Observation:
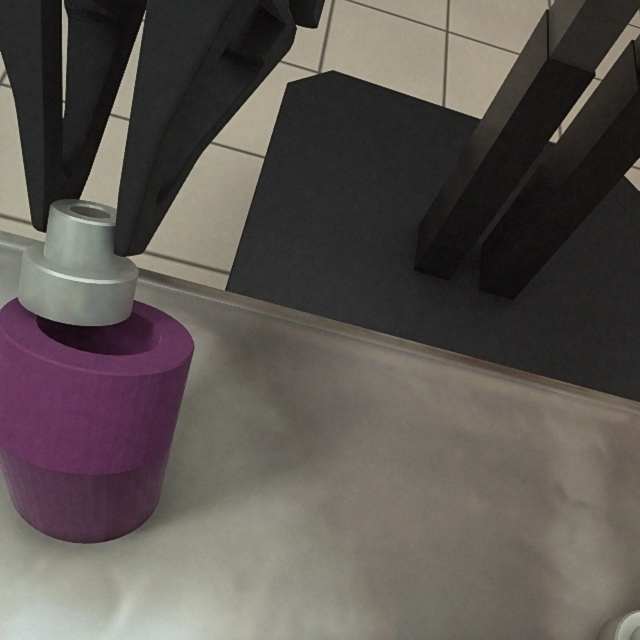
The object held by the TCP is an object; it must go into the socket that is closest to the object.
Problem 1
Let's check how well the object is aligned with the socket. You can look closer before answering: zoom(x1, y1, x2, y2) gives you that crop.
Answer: zoom(0, 140, 260, 400)
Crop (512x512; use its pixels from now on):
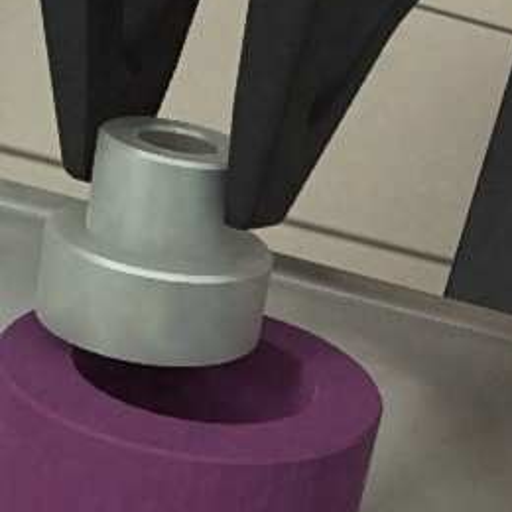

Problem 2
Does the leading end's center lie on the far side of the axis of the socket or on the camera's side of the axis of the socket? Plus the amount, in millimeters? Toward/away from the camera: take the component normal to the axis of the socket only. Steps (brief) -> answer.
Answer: Leading end at [149, 320], socket at [198, 368]
Gap along the axis ≈ 2.0 mm
Pushed straight in, it lands at [147, 333]
Its miss has a component of 26.5 px away from the camera
Scale that way ≈ 2.97 px/mm
Offset = 26.5 / 2.97 = 8.9 mm
Answer: Far side, 8.9 mm

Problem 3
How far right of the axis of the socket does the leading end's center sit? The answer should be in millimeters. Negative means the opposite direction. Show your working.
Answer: Leading end at [149, 320], socket at [198, 368]
Gap along the axis ≈ 2.0 mm
Pushed straight in, it lands at [147, 333]
Its miss has a component of 56.1 px left
Scale that way ≈ 7.72 px/mm
Offset = 56.1 / 7.72 = 7.3 mm
Answer: -7.3
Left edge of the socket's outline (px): [71, 348]
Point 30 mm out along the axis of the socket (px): [238, 156]
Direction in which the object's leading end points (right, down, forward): [-0.26, 0.90, 0.34]
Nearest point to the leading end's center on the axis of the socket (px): [200, 354]
